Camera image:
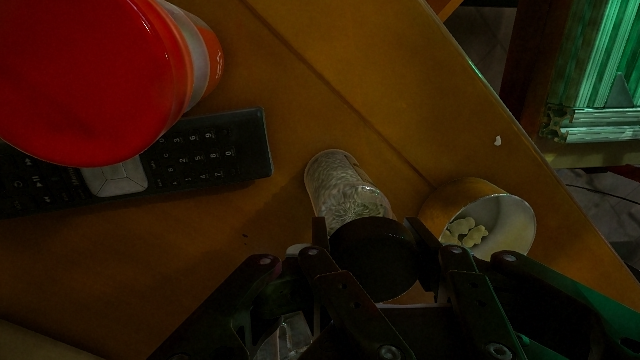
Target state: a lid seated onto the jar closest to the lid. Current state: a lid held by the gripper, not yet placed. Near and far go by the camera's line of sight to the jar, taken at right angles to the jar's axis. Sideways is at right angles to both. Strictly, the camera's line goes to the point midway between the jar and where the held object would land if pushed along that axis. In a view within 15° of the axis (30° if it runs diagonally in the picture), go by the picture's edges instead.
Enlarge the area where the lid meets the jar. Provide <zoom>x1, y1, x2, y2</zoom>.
<zoom>280, 130, 460, 310</zoom>
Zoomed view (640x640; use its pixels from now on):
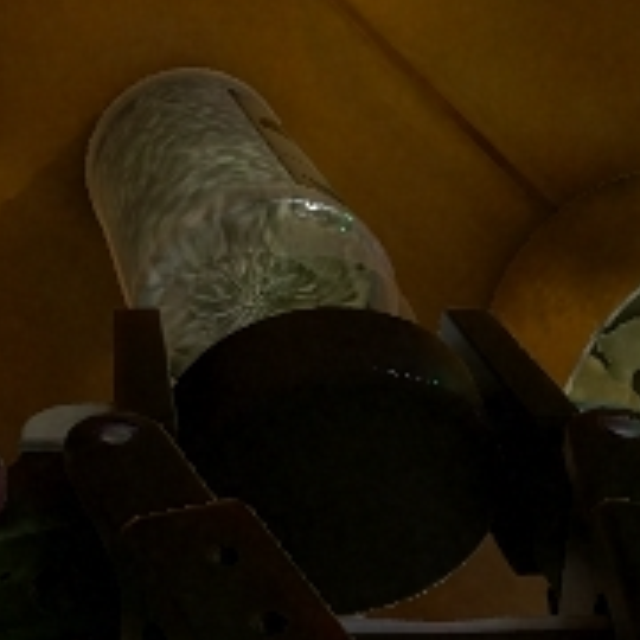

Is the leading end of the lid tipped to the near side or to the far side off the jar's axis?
near side

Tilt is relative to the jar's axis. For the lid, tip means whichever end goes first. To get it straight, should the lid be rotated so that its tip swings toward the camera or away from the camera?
Away from the camera

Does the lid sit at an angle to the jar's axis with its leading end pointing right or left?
right

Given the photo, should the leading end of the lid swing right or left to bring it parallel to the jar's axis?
left

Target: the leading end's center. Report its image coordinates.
(317, 435)

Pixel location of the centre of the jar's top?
(271, 326)

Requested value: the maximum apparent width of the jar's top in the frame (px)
269

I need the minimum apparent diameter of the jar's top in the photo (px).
224

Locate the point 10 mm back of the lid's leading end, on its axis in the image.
(330, 488)

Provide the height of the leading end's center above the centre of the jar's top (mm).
29.3

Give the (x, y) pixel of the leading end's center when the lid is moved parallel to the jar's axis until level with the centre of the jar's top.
(263, 329)
